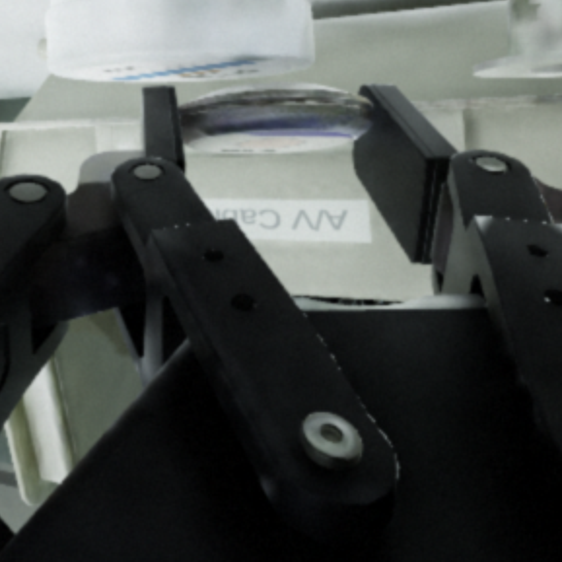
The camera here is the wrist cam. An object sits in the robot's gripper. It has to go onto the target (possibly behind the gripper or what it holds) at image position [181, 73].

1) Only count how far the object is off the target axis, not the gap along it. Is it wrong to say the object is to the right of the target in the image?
No

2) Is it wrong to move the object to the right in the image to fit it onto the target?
Yes

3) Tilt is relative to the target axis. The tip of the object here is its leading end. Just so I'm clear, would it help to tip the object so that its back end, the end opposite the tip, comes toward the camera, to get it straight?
No
